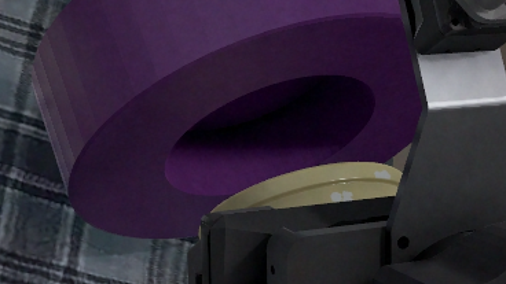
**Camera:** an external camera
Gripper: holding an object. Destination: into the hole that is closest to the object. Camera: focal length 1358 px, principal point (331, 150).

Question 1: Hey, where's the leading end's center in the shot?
(302, 206)

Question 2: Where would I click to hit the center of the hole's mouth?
(271, 138)

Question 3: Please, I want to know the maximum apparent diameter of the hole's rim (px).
224 px

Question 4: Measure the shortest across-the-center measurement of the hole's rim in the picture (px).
93 px

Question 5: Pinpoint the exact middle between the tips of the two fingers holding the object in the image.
(304, 254)

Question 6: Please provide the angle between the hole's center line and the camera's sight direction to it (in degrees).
65°

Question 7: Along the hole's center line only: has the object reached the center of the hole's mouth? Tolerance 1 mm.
No

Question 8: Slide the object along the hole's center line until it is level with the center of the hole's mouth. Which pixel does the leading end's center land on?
(268, 120)

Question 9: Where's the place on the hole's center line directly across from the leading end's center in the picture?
(305, 221)

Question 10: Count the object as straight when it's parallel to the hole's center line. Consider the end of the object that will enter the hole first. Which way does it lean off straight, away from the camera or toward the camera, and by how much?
Toward the camera, 3°

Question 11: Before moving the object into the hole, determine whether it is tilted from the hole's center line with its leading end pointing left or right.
Right

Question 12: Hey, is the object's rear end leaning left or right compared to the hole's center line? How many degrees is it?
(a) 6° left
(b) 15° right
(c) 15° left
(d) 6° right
a

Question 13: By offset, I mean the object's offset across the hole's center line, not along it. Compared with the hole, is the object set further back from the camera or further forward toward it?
Further forward

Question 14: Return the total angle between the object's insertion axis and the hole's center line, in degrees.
7°
